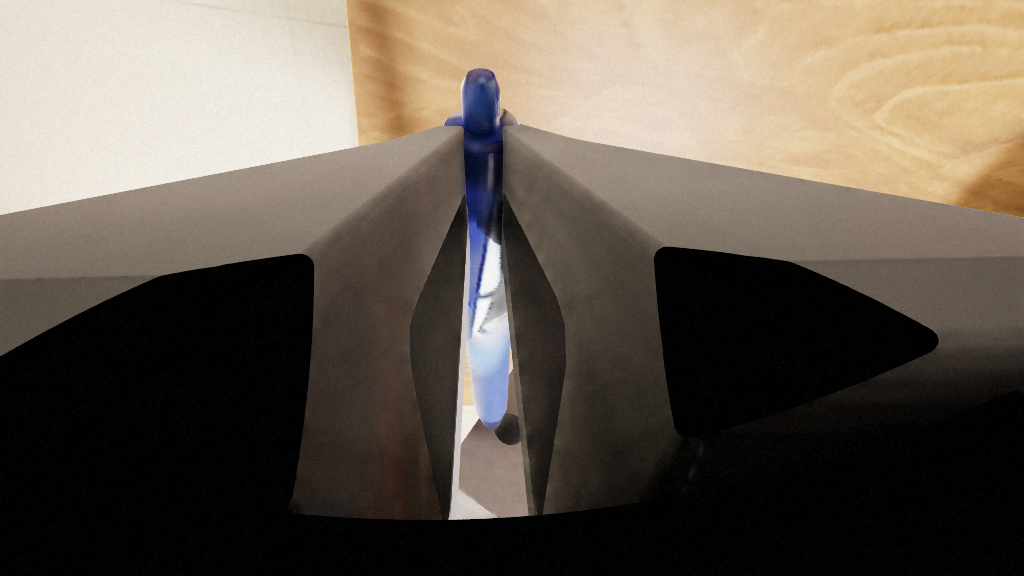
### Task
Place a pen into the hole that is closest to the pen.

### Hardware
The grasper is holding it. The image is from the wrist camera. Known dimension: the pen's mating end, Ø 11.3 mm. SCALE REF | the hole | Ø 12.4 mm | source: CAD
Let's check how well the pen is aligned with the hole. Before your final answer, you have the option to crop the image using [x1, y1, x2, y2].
[450, 370, 570, 490]
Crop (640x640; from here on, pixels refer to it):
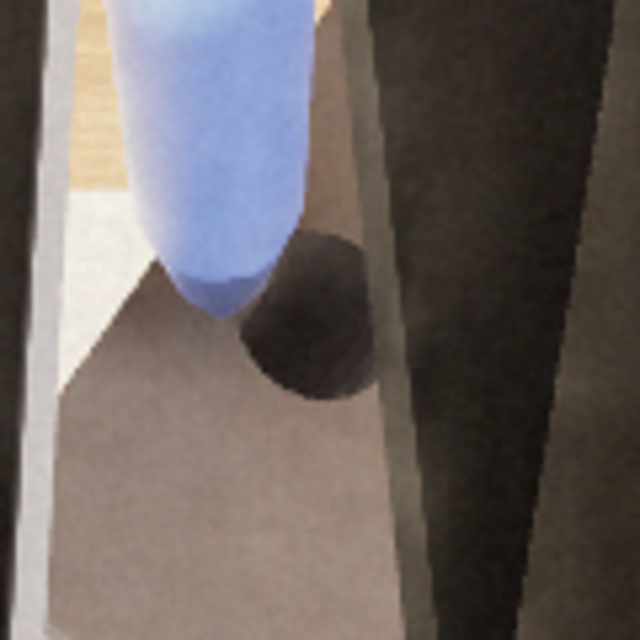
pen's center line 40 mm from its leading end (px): [213, 63]
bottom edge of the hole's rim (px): [318, 400]
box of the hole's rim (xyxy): [235, 230, 401, 400]
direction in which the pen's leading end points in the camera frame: [-0.02, 0.58, 0.81]

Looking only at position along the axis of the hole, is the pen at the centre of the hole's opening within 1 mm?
yes
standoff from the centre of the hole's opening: 1 mm
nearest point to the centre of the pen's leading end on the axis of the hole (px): [321, 311]
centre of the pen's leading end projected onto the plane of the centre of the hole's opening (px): [220, 304]
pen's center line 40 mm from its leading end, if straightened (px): [387, 55]

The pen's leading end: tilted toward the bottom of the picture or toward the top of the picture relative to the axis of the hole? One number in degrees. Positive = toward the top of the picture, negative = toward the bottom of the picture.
2

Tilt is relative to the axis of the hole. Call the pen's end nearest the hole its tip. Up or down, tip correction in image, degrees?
Down 2°
